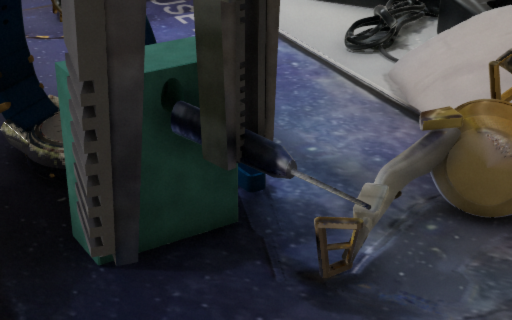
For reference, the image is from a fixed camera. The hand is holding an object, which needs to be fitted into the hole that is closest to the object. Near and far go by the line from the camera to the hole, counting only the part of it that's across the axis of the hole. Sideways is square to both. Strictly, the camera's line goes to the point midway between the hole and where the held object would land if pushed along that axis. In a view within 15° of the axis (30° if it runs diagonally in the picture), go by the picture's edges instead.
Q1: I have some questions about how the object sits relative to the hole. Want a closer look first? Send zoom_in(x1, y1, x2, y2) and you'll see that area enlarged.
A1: zoom_in(110, 20, 270, 180)
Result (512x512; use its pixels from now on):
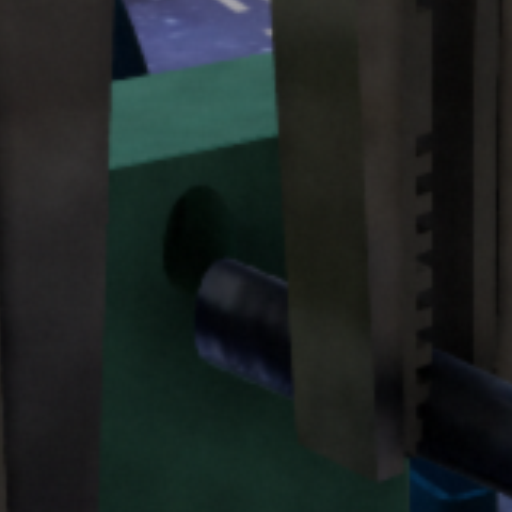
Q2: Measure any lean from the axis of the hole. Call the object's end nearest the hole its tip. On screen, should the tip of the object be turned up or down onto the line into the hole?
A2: up
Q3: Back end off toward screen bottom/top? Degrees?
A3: Toward screen top, 8°
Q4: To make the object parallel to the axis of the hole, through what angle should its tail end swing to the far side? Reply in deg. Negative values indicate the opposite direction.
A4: -8
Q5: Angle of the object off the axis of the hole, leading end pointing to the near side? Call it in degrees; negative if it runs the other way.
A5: +8
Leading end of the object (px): [219, 309]
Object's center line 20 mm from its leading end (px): [342, 364]
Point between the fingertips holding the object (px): [409, 424]
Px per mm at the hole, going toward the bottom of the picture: 9.0
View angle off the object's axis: 44°
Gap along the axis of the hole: 0.0078 m
